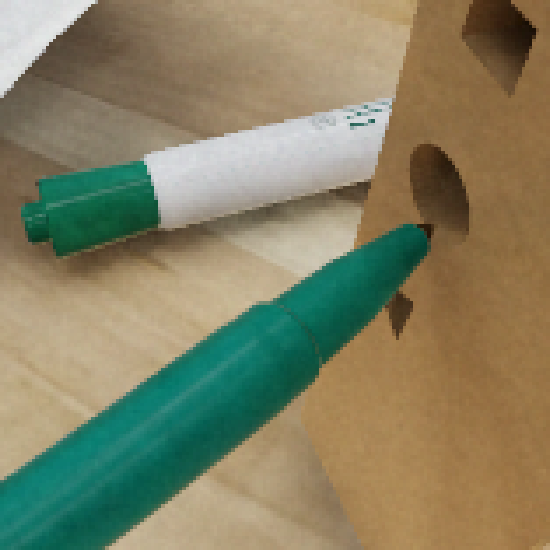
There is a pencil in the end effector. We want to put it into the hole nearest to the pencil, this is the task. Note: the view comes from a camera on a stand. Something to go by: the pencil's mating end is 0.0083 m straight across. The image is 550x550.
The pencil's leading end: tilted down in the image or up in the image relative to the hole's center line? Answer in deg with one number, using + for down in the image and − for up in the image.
-13
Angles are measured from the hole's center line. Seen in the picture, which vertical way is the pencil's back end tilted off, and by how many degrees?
Down, 13°
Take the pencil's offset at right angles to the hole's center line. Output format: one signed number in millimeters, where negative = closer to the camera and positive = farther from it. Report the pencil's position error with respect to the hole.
2
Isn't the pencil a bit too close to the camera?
No
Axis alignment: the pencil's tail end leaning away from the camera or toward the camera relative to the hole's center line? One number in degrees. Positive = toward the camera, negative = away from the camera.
17
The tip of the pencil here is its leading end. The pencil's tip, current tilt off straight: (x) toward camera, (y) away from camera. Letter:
y
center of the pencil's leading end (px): (434, 224)
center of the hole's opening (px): (438, 195)
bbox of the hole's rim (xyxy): [409, 143, 470, 247]
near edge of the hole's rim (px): (464, 185)
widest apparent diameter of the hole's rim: 109 px
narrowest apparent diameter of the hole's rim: 52 px
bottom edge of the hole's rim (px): (456, 247)
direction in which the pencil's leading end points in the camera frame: [0.77, -0.49, 0.42]
